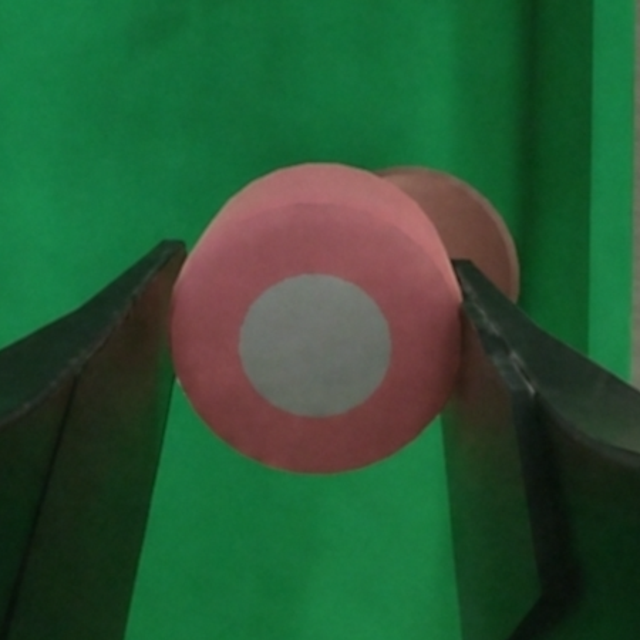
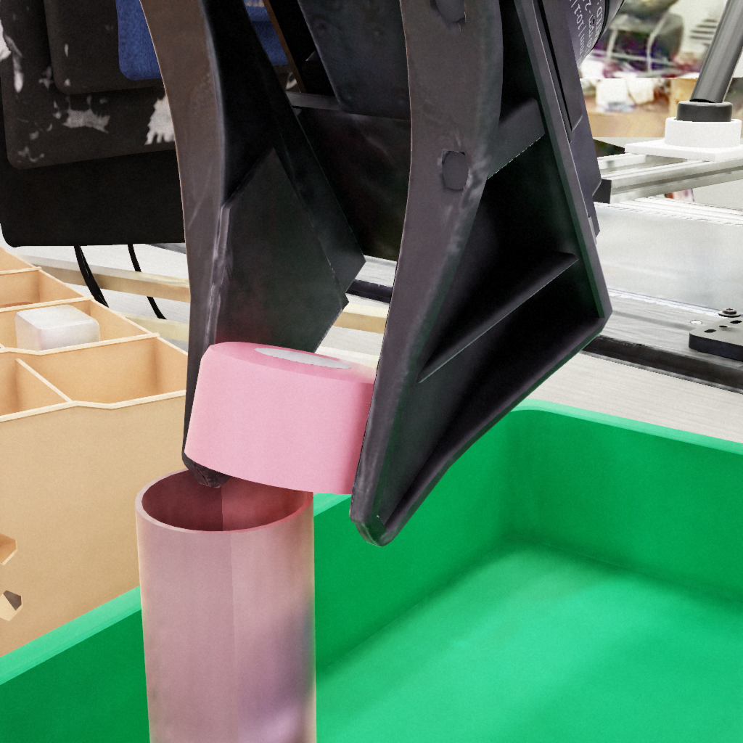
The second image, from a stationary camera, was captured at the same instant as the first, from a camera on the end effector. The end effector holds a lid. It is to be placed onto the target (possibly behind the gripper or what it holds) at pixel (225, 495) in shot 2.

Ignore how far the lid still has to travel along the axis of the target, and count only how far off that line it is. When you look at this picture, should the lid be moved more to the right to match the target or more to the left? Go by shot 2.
left
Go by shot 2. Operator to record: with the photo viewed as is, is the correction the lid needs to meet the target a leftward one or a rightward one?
Leftward
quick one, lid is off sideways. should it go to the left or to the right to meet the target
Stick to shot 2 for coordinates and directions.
to the left
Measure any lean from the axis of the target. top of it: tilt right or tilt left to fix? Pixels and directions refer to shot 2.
left
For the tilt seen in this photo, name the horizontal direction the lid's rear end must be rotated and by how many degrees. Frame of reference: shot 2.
Left, 12°
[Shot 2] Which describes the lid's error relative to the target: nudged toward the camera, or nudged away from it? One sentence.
It's nudged toward the camera.
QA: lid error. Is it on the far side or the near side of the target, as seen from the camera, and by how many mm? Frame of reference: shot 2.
Near side, 9.0 mm
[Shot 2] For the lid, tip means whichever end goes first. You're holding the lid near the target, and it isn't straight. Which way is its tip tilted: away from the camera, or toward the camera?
toward
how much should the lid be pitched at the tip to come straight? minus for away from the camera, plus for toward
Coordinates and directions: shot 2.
-11°
